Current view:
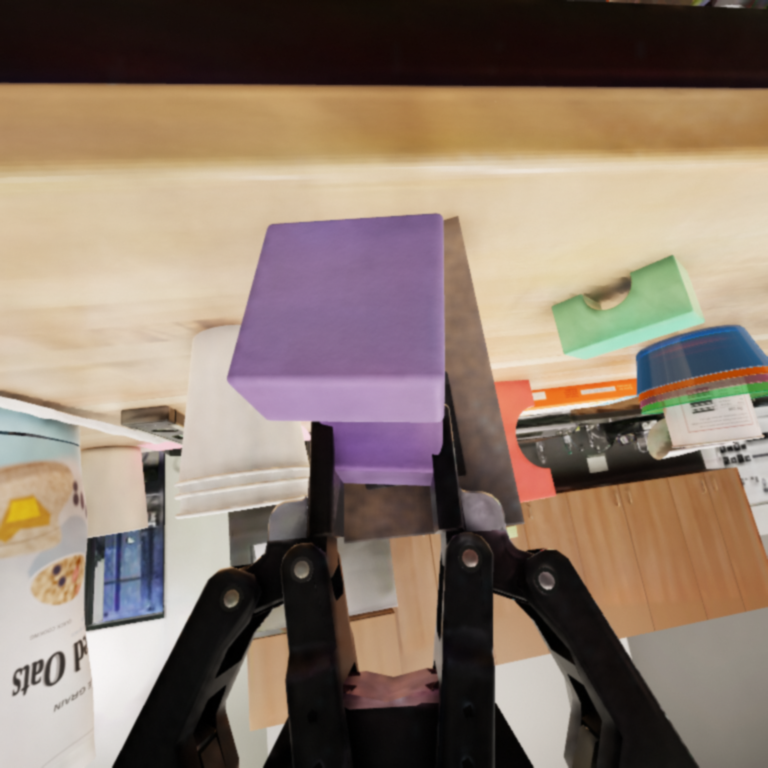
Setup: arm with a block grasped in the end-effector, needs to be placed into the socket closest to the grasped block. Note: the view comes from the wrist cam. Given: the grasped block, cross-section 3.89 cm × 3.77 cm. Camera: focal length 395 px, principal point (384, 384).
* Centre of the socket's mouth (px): (406, 430)
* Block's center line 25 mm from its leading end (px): (379, 400)
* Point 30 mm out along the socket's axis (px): (385, 422)

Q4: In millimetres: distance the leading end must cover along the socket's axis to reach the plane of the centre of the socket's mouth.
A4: Hard to tell when looking along the axis: roughly 13 to 30 mm. A side view would help.
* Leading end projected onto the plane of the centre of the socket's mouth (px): (399, 433)

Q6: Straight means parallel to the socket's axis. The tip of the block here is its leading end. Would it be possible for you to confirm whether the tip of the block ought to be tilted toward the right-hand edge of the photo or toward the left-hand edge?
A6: It ought to be tilted toward the right-hand edge.

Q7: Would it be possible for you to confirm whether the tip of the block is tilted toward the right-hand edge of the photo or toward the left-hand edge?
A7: It is tilted toward the left-hand edge.

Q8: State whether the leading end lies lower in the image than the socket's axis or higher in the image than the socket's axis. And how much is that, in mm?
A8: 1.1 mm lower

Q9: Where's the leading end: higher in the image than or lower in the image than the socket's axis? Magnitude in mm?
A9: 1.1 mm lower

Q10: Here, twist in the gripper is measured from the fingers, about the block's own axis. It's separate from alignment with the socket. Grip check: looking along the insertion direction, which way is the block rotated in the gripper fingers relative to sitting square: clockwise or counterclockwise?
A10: Clockwise

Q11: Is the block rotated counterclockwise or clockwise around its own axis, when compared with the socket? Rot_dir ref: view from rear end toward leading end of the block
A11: Clockwise

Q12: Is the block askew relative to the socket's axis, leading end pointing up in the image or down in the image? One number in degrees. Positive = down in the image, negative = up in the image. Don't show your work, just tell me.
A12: 15.4

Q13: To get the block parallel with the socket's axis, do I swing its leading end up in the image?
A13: Yes
